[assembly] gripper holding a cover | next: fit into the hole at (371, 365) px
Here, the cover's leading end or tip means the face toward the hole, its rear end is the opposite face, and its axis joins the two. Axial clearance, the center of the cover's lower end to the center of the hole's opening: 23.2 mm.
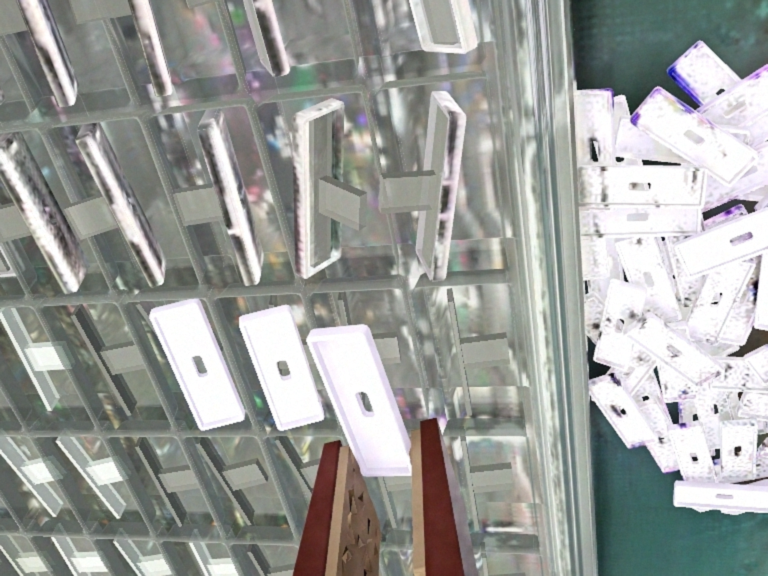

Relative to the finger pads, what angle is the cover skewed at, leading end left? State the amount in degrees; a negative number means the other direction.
-16
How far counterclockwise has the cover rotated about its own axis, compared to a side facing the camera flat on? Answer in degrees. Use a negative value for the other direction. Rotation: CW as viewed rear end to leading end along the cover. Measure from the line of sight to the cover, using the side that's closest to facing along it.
34
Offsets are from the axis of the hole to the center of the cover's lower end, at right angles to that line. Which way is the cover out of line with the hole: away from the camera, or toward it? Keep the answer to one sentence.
It is out of line toward the camera.
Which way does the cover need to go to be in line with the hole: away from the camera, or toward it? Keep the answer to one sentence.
It needs to go away from the camera.
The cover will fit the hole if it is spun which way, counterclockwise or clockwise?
clockwise
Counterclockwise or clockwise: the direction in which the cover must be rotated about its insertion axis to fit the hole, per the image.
clockwise
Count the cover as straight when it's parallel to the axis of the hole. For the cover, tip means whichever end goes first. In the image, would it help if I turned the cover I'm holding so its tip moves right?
No
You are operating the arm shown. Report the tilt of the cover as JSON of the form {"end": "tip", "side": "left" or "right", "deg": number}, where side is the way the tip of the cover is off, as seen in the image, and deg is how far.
{"end": "tip", "side": "right", "deg": 4}
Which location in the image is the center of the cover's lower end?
[367, 399]
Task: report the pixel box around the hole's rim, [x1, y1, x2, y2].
[307, 289, 430, 430]
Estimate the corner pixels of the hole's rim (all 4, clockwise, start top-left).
[307, 294], [401, 289], [430, 430], [346, 430]
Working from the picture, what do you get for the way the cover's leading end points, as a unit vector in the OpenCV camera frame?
[0.25, -0.55, 0.80]
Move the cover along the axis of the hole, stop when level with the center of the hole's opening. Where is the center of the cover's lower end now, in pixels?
[388, 327]
